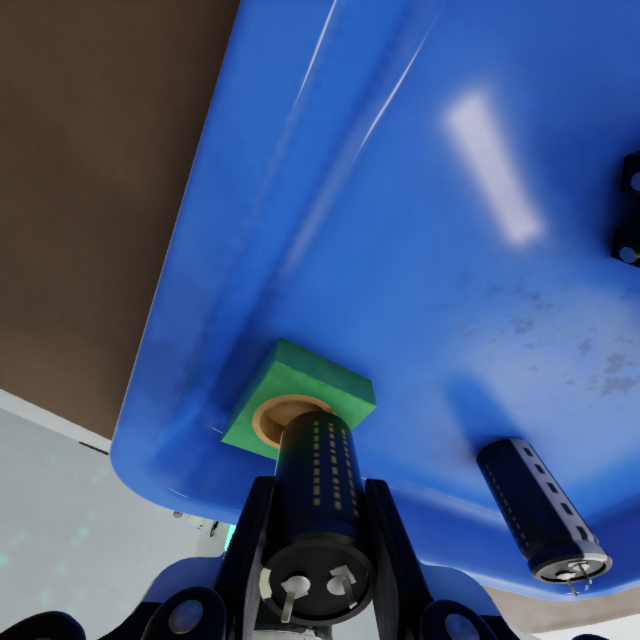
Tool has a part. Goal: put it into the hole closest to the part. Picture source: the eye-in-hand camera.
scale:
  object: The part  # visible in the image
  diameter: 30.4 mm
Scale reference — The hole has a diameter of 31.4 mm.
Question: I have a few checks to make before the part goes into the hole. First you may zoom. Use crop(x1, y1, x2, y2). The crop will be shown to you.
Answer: crop(160, 270, 530, 640)
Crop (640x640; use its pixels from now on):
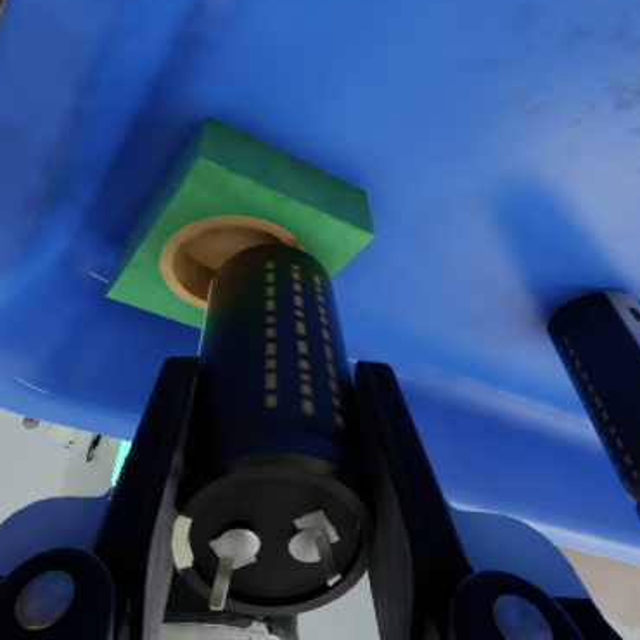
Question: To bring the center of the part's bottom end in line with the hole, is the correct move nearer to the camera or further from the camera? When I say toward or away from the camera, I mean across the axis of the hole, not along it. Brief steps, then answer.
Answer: Leading end at (271, 297), hole at (234, 268)
Gap along the axis ≈ 6.7 mm
Pushed straight in, it lands at (271, 273)
Its miss has a component of 3.8 px further from the camera
Scale that way ≈ 2.58 px/mm
Offset = 3.8 / 2.58 = 1.5 mm
Answer: Nearer
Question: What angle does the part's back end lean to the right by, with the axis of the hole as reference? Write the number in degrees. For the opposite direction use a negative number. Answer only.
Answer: 0
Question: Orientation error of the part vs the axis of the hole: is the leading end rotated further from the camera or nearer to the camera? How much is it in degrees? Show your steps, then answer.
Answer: If it were straight, the part would be seen about 55° from end-on
It's seen about 38° from end-on
Its back end leans 55 - 38 = 17° nearer to the camera, so its leading end points further from the camera
Answer: 17° further
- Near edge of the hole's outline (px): (235, 224)
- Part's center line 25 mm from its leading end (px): (272, 383)
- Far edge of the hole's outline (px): (234, 307)
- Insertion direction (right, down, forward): [-0.01, -0.52, 0.85]
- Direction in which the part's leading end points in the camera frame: [-0.02, -0.24, 0.97]
